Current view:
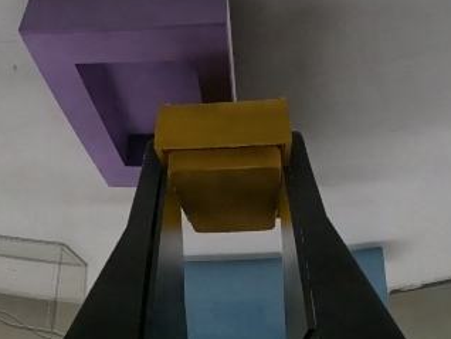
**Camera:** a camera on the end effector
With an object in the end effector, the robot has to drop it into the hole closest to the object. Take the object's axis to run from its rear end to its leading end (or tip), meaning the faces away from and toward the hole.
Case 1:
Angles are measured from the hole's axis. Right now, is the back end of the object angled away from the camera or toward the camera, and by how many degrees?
Away from the camera, 3 degrees
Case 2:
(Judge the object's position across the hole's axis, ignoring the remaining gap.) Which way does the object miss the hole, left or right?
right
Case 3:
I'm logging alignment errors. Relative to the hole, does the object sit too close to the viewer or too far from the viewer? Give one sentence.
It sits too close to the viewer.
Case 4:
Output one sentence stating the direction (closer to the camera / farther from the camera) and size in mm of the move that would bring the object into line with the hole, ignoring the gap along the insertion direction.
Move it 5.8 mm farther from the camera.
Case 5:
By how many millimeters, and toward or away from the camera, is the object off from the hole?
5.8 mm toward the camera.
